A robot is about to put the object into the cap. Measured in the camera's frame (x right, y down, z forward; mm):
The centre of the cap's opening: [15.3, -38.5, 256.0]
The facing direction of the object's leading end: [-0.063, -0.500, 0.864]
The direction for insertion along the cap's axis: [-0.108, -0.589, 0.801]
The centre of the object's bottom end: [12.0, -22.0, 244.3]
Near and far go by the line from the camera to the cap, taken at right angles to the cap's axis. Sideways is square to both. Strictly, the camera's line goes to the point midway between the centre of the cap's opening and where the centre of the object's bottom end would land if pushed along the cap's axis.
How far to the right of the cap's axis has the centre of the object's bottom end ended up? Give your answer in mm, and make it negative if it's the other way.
-7
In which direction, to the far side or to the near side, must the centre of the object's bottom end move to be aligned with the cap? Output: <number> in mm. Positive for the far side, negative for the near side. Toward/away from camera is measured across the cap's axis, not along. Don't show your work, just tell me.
-5
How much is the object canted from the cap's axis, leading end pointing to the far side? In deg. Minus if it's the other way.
7
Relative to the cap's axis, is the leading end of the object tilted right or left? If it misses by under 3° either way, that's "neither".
neither
